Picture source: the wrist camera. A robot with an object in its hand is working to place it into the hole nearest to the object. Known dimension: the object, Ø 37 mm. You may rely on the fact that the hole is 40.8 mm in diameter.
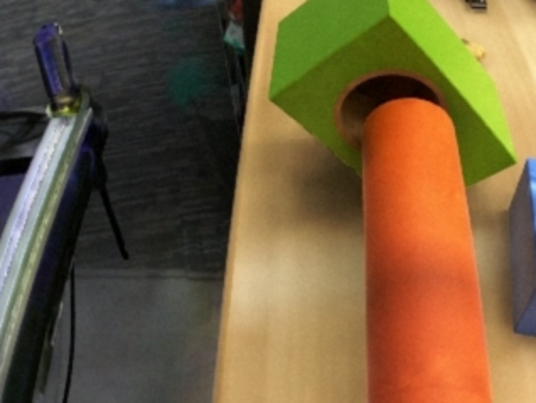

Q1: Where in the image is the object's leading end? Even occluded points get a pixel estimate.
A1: [408, 133]

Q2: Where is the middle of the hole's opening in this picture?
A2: [391, 116]

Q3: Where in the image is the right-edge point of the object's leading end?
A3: [454, 130]

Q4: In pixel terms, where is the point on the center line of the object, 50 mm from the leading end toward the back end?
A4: [416, 227]

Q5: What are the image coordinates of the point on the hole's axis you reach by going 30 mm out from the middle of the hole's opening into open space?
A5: [396, 165]

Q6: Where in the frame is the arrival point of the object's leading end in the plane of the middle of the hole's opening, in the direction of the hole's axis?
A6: [406, 124]

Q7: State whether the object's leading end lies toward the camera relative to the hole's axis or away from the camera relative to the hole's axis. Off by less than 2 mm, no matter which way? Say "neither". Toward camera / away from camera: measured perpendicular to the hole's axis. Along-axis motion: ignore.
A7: Away

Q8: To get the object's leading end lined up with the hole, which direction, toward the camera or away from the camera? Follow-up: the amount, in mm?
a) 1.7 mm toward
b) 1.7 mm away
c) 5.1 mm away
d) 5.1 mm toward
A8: d

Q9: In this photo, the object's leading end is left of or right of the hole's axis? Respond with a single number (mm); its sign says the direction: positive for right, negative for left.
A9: 5.7

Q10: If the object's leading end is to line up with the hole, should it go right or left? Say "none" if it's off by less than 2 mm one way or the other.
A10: Left

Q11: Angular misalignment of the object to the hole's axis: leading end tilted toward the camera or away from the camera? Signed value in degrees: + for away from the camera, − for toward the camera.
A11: -1.3

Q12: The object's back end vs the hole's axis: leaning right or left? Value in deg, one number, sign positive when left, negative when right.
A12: 0.7

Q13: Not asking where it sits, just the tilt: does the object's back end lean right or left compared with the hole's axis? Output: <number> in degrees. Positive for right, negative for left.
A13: -0.7

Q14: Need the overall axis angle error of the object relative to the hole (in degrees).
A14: 1.5°
